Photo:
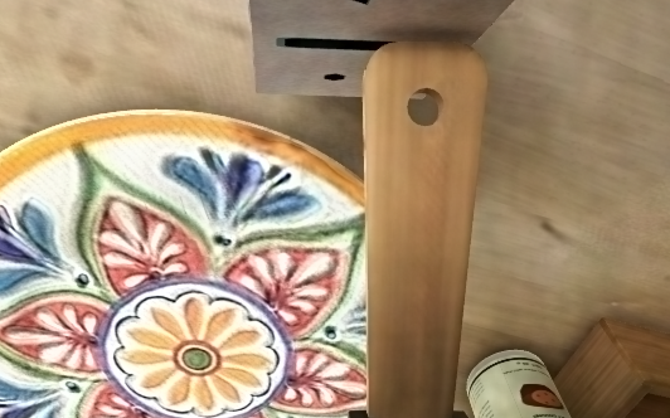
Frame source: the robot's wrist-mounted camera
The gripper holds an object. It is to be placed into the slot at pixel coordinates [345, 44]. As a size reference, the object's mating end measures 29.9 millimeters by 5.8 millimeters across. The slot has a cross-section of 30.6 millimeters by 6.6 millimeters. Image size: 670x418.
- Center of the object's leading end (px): (426, 44)
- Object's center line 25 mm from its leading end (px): (419, 155)
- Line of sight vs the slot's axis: 72°
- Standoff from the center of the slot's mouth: 2.1 mm
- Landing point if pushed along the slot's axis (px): (426, 35)
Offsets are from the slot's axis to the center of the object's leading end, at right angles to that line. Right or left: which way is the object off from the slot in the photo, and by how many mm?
Right, 19.7 mm
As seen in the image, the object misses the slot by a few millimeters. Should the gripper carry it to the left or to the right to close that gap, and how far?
To the left, 19.7 mm
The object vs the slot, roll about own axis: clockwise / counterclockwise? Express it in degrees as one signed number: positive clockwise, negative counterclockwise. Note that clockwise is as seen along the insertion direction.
-1
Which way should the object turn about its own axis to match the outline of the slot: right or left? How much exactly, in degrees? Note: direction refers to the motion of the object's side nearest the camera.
1° right
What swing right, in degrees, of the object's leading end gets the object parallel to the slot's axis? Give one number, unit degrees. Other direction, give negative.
0
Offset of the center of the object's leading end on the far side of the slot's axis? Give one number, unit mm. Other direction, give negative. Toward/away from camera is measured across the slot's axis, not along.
-5.2
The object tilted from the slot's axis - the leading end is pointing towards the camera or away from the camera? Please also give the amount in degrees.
3° towards
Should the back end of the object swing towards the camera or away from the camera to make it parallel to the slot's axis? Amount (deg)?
3° towards
